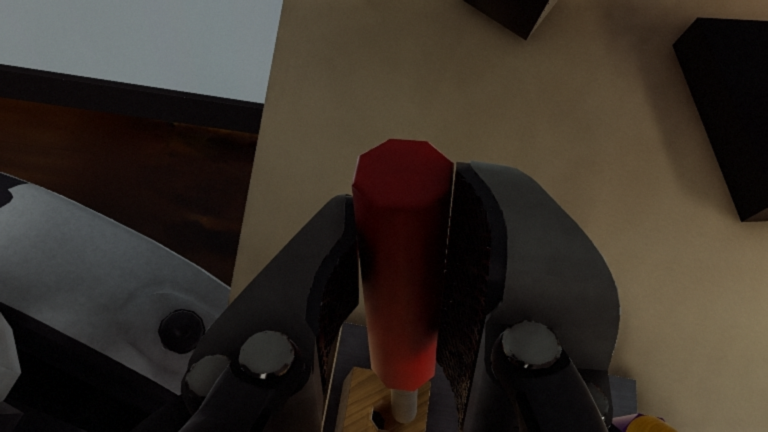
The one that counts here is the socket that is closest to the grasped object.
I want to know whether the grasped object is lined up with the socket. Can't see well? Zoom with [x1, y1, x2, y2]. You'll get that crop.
[330, 312, 450, 432]
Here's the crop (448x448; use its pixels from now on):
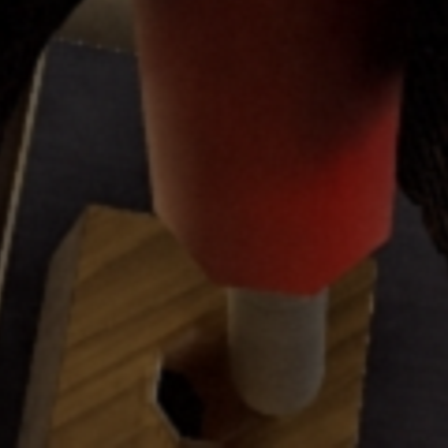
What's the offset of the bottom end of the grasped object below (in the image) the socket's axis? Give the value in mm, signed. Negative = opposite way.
0.1
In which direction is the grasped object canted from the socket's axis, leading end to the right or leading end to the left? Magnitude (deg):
Right, 11°
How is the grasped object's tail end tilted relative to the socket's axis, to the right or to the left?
Left
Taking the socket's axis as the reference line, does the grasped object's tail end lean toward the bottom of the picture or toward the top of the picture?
Up
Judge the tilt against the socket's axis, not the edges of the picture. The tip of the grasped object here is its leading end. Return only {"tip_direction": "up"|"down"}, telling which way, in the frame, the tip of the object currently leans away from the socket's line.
{"tip_direction": "down"}
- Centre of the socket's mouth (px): (211, 385)
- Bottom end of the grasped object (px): (277, 371)
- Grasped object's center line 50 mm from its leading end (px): (276, 126)
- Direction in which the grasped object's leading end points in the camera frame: [0.03, 0.63, 0.78]
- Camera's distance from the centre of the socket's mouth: 22.1 cm
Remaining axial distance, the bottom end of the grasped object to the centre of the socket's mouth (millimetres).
Can't tell exactly when looking along the axis: about 10 to 33 mm. A side view would settle it.
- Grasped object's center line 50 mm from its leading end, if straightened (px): (420, 296)
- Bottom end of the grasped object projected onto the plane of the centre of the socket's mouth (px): (248, 387)
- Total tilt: 18°
